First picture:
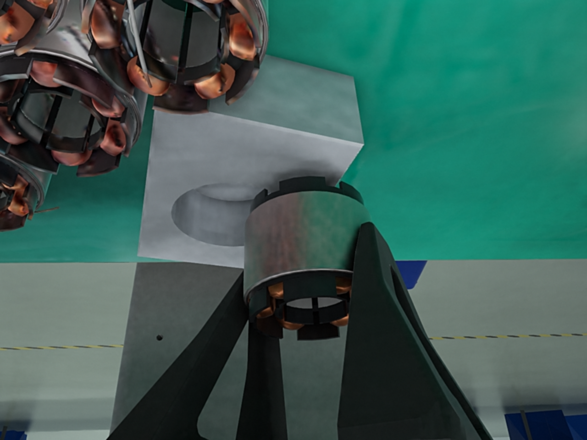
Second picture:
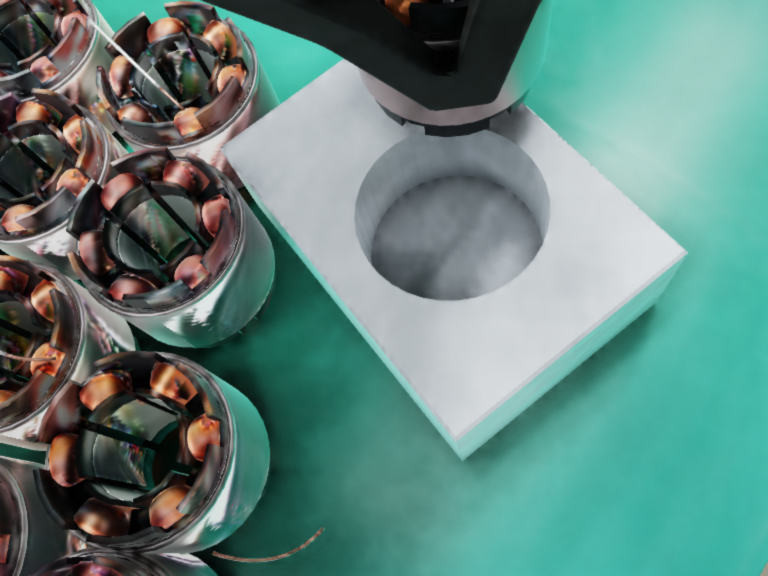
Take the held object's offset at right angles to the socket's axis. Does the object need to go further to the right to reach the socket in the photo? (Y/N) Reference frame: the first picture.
N
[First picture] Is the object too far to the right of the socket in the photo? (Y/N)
Y
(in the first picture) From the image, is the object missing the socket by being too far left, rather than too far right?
No
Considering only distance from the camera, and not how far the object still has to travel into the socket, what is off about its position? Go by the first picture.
It is too close to the camera
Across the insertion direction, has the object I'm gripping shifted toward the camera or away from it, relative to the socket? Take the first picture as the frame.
It has shifted toward the camera.
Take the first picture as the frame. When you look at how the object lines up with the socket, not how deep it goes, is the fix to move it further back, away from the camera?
Yes
